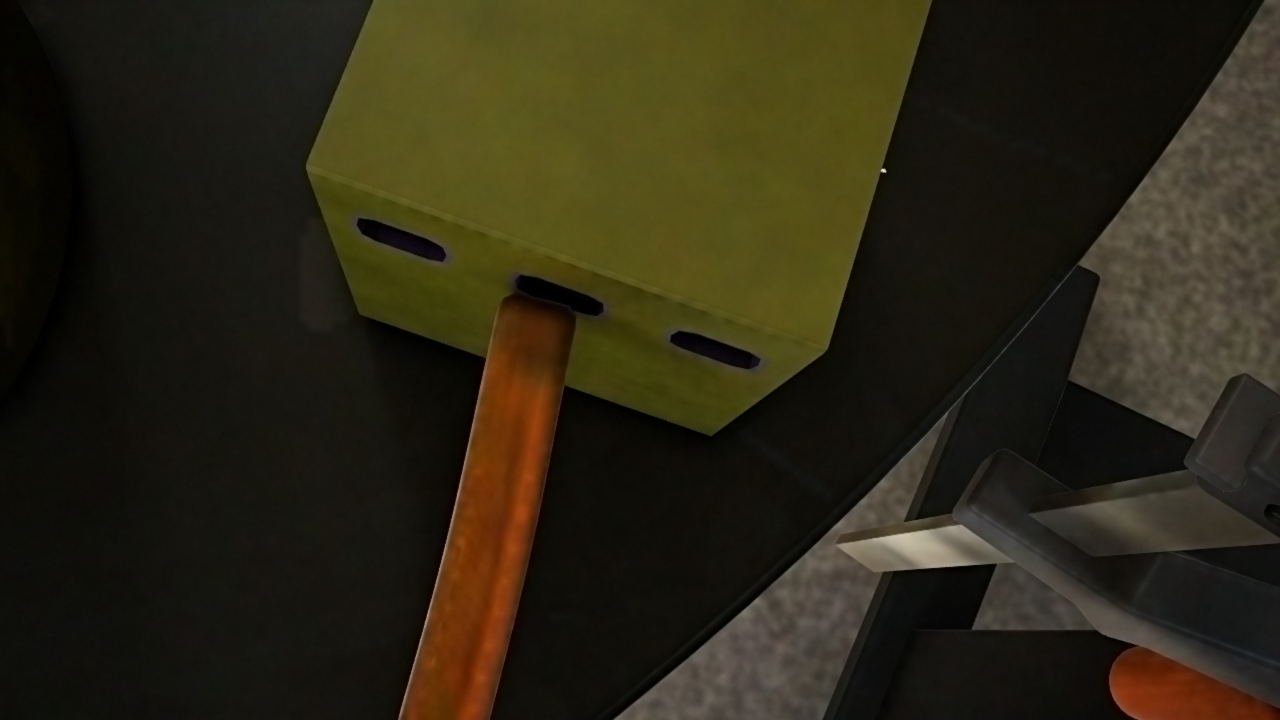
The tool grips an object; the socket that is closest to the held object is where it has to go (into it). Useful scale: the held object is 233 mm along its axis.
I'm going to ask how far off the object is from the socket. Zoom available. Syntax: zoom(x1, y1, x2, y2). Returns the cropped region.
zoom(250, 240, 690, 680)
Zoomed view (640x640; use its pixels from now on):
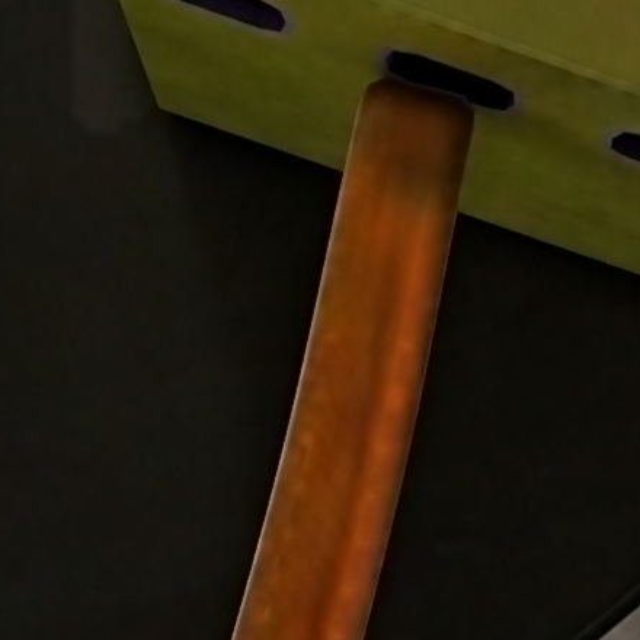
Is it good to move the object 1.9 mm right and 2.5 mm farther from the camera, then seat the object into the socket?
Not yet. That move goes the wrong way. Tilt the object's rear end 6° left and 3° farther from the camera, pivoting on its leading end. Move the object 1.9 mm right and 2.5 mm closer to the camera. Then push it straight in.
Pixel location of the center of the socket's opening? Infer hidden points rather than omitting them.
(450, 81)
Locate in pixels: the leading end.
(421, 90)
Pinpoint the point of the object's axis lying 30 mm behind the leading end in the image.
(338, 450)
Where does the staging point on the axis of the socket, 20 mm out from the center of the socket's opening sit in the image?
(367, 313)
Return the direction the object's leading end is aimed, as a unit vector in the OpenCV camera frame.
[0.19, -0.95, 0.26]
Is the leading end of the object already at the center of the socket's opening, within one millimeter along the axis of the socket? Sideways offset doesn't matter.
yes
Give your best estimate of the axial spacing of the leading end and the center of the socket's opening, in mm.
0.9 mm
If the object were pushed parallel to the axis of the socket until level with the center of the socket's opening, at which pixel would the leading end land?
(425, 80)
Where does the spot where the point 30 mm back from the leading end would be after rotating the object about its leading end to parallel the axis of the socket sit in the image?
(296, 440)
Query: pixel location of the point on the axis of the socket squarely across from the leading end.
(446, 91)
